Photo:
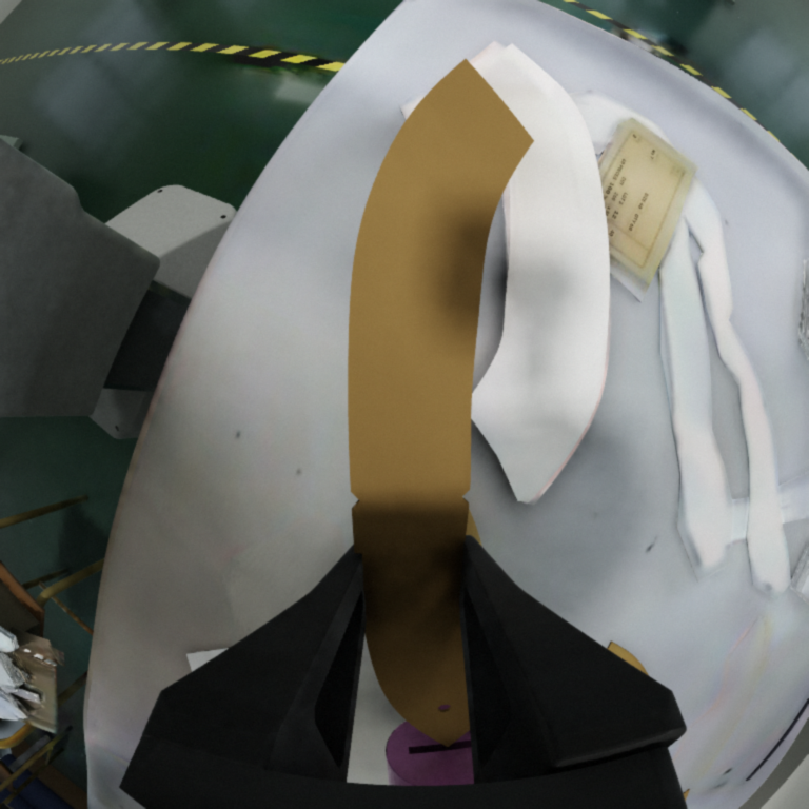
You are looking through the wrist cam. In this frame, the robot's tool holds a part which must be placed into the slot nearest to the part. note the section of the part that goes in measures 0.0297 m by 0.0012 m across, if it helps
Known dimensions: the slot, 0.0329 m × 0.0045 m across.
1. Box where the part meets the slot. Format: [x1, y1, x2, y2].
[290, 519, 580, 809]
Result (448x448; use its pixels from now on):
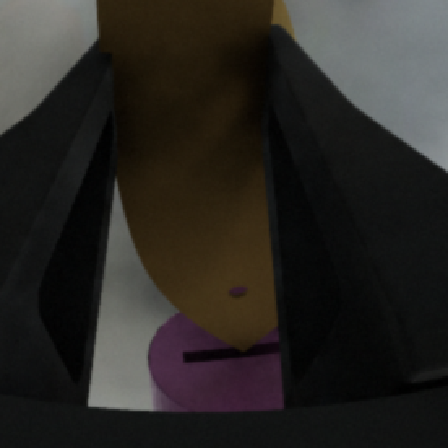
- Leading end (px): (242, 350)
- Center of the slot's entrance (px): (244, 351)
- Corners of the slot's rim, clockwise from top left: (182, 352), (302, 337), (306, 347), (184, 363)
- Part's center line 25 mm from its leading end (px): (249, 301)
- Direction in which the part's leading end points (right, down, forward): [0.00, 0.98, 0.18]
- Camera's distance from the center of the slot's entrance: 18.8 cm
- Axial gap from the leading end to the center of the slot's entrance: 0.35 cm
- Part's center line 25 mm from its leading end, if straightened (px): (245, 287)
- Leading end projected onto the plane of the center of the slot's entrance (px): (242, 358)
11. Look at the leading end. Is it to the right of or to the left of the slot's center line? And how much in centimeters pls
0.05 cm left
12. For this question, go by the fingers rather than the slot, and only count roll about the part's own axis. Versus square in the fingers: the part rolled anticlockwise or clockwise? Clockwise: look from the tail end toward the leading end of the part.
Anticlockwise
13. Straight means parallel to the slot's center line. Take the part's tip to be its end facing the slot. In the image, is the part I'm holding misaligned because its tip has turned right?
No
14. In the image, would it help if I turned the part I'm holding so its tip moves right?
Yes
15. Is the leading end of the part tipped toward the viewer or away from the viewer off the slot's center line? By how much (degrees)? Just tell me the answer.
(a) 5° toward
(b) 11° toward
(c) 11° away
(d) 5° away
c
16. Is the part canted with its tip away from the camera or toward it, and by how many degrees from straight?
Tip away from the camera, 11°
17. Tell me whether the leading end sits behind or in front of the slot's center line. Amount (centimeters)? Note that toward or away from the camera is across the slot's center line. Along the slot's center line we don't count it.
0.28 cm in front
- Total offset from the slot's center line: 0.29 cm
